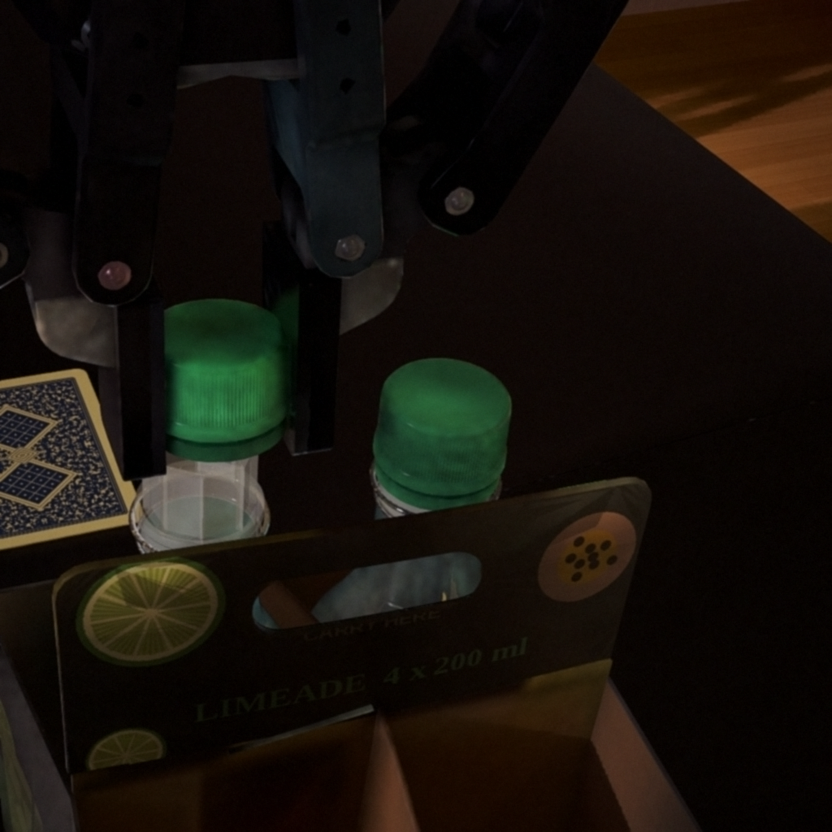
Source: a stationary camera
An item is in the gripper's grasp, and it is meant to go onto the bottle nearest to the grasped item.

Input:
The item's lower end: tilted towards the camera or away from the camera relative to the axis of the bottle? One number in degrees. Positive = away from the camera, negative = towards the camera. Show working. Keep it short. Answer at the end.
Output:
Lower end at (217, 423)
10 mm back along its center line: (216, 375)
If it were straight, that would be at (218, 378)
The difference has a component of 3.1 px away from the camera
At about 3.42 px/mm, that's 3.1 / 3.42 = 0.9 mm
Its upper end leans asin(0.9 / 10) = 5° that way, so its lower end points towards the camera
Final answer: -5
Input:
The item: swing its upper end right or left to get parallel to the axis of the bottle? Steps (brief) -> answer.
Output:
Lower end at (217, 423)
10 mm back along its center line: (216, 375)
If it were straight, that would be at (218, 378)
The difference has a component of 1.9 px left
At about 5.79 px/mm, that's 1.9 / 5.79 = 0.3 mm
Its upper end leans asin(0.3 / 10) = 2° that way, so its lower end points right
Final answer: Right
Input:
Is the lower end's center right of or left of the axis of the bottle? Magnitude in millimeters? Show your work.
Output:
Lower end at (217, 423), bottle at (200, 442)
Gap along the axis ≈ 5.0 mm
Pushed straight on, it lands at (217, 445)
Its miss has a component of 16.4 px right
Scale that way ≈ 5.6 px/mm
Offset = 16.4 / 5.6 = 2.9 mm
Final answer: 2.9 mm right
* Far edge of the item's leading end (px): (217, 386)
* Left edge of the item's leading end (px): (146, 424)
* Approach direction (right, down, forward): [-0.09, 0.79, 0.61]
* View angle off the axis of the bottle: 51°
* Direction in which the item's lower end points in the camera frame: [-0.05, 0.84, 0.54]
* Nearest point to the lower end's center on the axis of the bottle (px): (200, 420)
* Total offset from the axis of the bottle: 3.0 mm
